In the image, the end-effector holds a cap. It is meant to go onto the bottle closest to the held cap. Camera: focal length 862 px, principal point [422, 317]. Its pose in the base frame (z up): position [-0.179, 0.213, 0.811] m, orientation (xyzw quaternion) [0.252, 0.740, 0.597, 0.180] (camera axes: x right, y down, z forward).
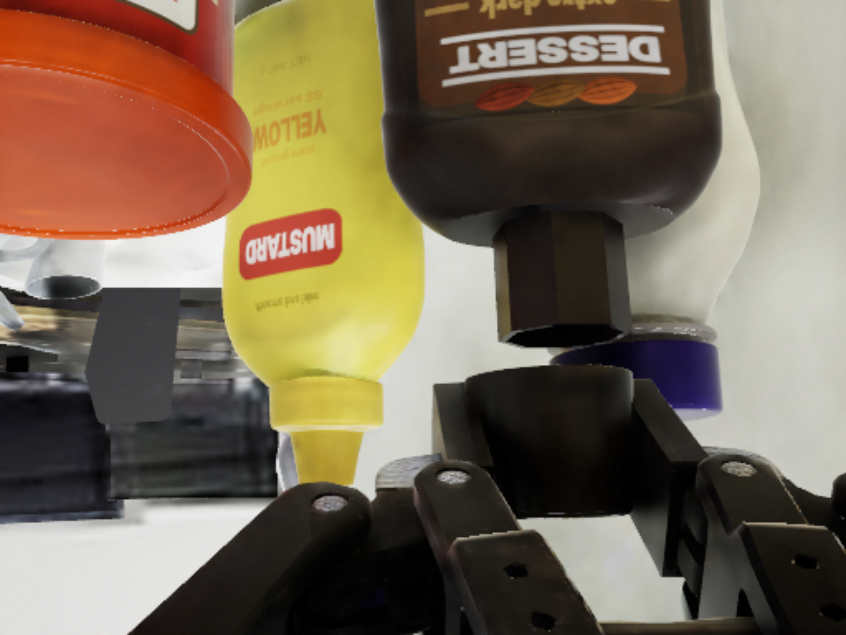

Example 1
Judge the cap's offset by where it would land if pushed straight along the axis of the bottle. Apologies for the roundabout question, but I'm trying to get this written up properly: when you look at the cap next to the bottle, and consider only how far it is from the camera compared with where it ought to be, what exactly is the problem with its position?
It's too close to the camera

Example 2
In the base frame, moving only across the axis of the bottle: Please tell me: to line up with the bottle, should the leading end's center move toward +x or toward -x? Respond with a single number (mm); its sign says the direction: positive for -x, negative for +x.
+1.1

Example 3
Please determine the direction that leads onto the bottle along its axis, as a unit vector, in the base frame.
[0.00, 0.00, -1.00]

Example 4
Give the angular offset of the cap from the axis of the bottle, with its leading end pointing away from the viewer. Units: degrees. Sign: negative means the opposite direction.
-1

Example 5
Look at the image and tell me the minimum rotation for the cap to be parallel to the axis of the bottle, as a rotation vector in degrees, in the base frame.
[1, -1, 0]

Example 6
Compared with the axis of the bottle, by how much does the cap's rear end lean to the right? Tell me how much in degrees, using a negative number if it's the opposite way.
0

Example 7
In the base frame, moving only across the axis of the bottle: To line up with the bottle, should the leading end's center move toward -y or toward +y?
+y

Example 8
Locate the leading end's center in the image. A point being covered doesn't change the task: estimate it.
[547, 377]

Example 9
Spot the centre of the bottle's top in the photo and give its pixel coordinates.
[564, 336]

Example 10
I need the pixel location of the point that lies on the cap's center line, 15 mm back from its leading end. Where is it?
[551, 455]

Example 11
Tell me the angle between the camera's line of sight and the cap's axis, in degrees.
82

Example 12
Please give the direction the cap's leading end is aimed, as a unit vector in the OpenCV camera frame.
[-0.03, -0.98, 0.21]

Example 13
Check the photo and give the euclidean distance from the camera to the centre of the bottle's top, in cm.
17.4 cm

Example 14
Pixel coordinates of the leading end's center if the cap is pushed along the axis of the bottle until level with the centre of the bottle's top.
[544, 333]

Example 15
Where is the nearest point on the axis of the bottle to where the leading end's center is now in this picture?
[567, 379]

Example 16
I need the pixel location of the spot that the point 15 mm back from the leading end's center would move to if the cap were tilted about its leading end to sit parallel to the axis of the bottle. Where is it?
[552, 455]
